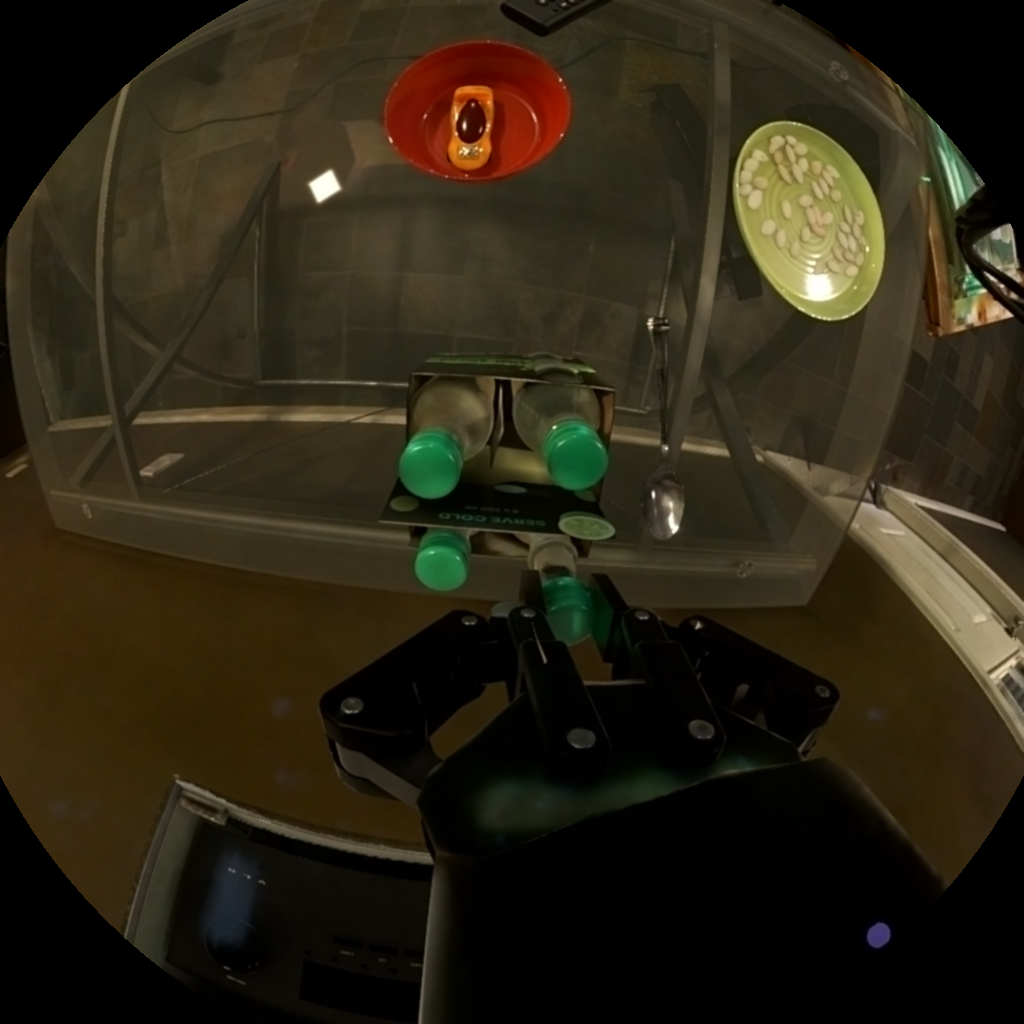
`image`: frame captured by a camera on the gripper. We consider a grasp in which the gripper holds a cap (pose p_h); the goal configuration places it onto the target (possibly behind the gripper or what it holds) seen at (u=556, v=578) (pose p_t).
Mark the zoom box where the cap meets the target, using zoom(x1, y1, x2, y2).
zoom(520, 520, 650, 650)
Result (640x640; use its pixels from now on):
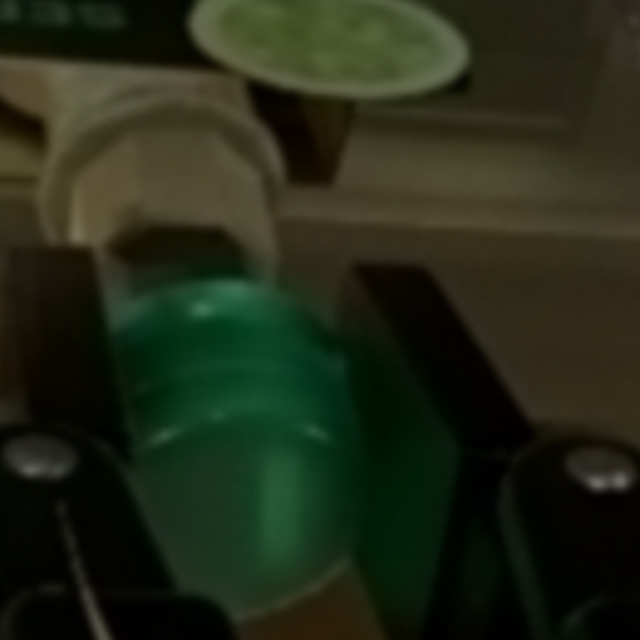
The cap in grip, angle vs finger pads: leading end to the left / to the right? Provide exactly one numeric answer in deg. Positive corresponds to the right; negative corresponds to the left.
-1
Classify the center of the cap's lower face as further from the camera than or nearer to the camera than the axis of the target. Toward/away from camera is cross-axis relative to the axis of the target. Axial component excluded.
nearer
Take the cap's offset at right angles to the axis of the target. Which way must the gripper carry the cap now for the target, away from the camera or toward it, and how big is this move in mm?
Away from the camera, 6.1 mm.
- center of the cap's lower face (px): (201, 389)
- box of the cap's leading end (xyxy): [56, 275, 343, 492]
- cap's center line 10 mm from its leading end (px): (214, 467)
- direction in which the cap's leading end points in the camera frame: [-0.01, -0.48, 0.88]
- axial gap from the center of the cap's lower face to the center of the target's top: 20.9 mm
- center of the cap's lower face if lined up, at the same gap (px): (202, 438)
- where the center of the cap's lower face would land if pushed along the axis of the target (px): (175, 241)
